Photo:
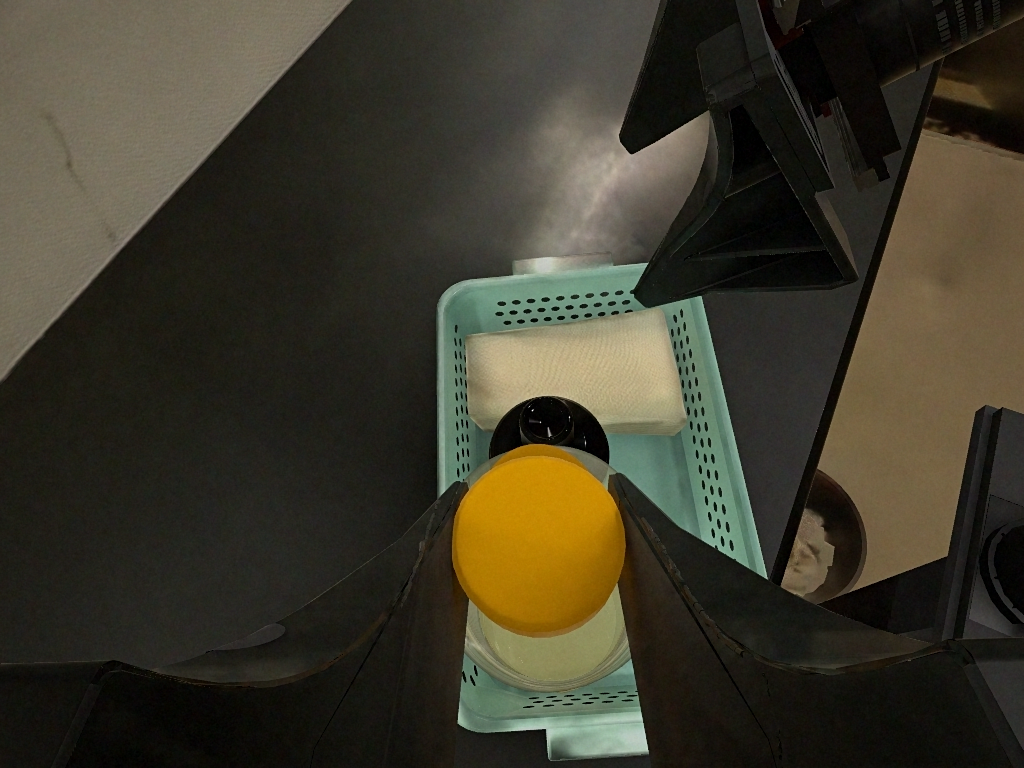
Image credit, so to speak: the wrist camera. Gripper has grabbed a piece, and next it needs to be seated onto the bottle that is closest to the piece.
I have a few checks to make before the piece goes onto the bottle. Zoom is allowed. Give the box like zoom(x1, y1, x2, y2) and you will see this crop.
zoom(330, 318, 780, 768)
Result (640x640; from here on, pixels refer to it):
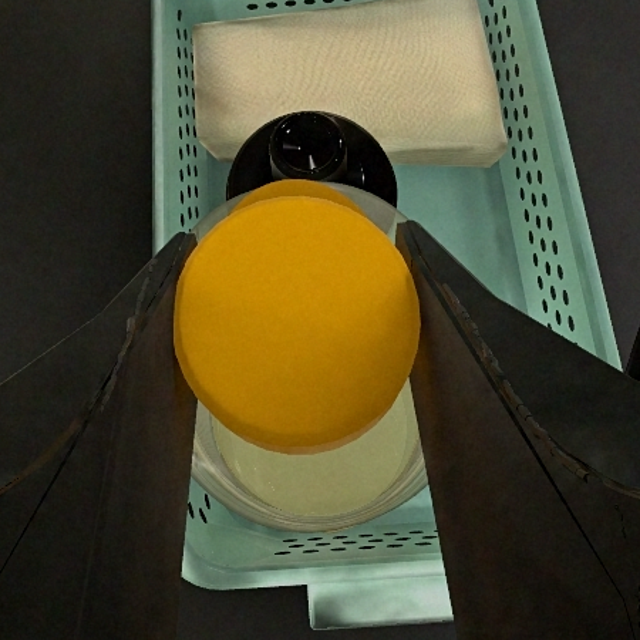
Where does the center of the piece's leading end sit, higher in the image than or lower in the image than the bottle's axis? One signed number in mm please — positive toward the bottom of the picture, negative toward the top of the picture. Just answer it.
17.6
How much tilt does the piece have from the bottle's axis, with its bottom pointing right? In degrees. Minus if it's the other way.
-0.2
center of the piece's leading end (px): (298, 334)
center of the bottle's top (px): (294, 251)
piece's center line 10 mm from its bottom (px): (295, 319)
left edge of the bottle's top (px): (215, 253)
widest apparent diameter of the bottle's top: 159 px
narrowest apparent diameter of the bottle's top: 153 px
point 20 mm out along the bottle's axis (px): (289, 214)
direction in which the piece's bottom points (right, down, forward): [0.07, 0.44, 0.90]
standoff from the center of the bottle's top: 17.8 mm
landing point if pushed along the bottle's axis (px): (301, 356)
